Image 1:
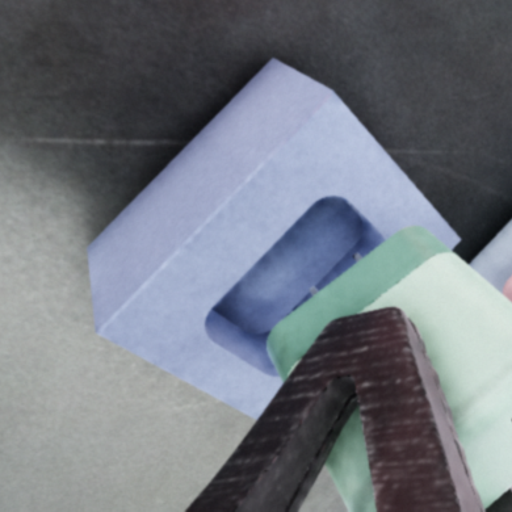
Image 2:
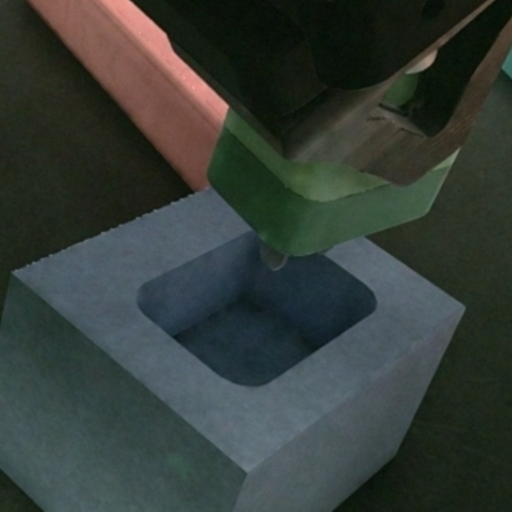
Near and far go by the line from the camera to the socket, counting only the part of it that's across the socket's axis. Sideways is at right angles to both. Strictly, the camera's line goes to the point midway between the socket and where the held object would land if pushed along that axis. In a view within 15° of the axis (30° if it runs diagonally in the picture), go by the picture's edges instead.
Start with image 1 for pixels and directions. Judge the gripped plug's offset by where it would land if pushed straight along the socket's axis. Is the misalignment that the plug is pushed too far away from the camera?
No

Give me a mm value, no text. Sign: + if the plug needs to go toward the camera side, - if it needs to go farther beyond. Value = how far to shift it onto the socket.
-2.5

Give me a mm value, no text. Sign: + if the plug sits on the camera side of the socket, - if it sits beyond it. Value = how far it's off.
2.5

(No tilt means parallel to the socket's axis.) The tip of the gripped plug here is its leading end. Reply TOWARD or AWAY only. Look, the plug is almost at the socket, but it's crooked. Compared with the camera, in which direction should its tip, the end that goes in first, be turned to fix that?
AWAY

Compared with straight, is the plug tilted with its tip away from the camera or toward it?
It's tilted with its tip toward the camera.

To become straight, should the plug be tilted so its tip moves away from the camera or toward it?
It should be tilted so its tip moves away from the camera.

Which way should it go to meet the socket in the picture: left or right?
Left

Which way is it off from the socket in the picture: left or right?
Right

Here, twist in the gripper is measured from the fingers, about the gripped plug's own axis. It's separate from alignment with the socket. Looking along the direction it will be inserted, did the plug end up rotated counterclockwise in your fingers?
No

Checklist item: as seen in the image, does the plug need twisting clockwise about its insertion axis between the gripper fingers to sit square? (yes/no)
No

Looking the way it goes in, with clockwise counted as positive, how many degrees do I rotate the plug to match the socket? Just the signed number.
-10

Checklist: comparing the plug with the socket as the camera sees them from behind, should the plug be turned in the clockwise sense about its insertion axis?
No
